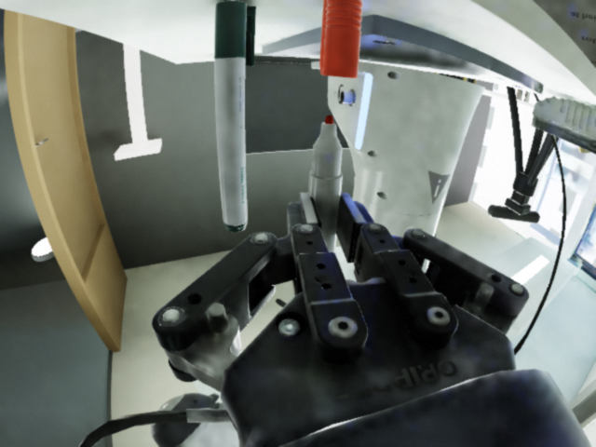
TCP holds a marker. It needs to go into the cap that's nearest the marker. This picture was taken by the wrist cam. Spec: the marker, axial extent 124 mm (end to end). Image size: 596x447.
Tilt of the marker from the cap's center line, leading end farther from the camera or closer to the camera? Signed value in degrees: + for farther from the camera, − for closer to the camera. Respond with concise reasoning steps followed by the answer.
Leading end at (329, 115)
50 mm back along its center line: (323, 206)
If it were straight, that would be at (322, 207)
The difference has a component of 1.2 px farther from the camera
At about 0.84 px/mm, that's 1.2 / 0.84 = 1.4 mm
Its tail end leans asin(1.4 / 50) = 2° that way, so its leading end points closer to the camera
Answer: -2
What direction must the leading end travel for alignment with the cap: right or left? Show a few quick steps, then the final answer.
Leading end at (329, 115), cap at (339, 76)
Gap along the axis ≈ 19.2 mm
Pushed straight in, it lands at (331, 75)
Its miss has a component of 7.7 px left
Scale that way ≈ 2.15 px/mm
Offset = 7.7 / 2.15 = 3.6 mm
Answer: right
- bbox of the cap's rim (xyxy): [324, 75, 354, 77]
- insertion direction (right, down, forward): [0.03, -0.86, -0.51]
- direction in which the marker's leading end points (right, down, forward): [0.02, -0.85, -0.53]
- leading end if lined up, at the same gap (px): (337, 115)
